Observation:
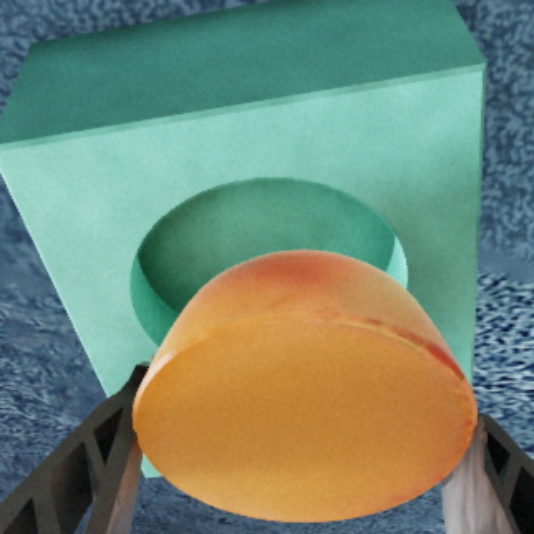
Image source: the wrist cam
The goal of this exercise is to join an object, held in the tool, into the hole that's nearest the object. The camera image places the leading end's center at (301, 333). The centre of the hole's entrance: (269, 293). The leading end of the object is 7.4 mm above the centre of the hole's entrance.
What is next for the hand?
Tilt the object's back end 4° to the right, pivoting on its leading end. Shift the object 3.9 mm to the left and 0.8 mm toward the viewer. Then push it straight in.
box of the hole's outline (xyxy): [130, 177, 407, 383]
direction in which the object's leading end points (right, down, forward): [0.02, -0.70, 0.72]
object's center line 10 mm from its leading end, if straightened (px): (307, 391)
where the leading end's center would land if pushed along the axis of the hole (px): (297, 295)
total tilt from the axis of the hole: 4°
